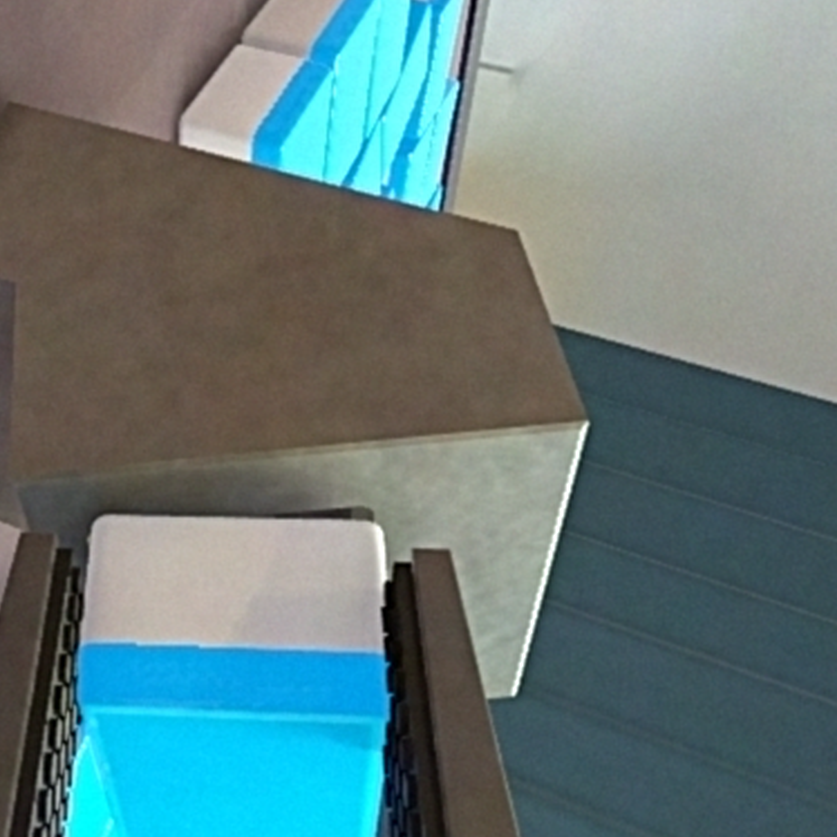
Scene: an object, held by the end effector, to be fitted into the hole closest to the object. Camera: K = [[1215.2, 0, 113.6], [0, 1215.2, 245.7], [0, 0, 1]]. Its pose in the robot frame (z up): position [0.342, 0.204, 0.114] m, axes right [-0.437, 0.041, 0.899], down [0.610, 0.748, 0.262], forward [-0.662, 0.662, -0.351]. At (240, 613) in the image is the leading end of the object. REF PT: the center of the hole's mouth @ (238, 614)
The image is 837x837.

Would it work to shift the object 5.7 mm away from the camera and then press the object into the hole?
Not yet. Swing the object's rear end 7 deg right, pivoting on its leading end. Then make that move, and guide it straight in.

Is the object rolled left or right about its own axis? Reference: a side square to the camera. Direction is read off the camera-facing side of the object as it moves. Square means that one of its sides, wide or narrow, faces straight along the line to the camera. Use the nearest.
left

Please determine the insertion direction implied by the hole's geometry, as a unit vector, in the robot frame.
[-0.88, -0.07, -0.46]

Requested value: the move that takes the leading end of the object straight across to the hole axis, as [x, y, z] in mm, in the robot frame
[-0.4, 5.7, 0.0]

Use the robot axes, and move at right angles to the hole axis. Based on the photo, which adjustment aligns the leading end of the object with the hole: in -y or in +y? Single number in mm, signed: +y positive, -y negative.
+5.7
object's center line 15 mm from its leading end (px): (239, 717)
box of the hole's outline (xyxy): [85, 504, 374, 701]
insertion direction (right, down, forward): [-0.03, -0.71, 0.70]
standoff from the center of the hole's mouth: 2.8 mm
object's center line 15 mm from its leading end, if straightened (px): (252, 718)
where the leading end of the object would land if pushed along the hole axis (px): (238, 594)
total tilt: 7 deg
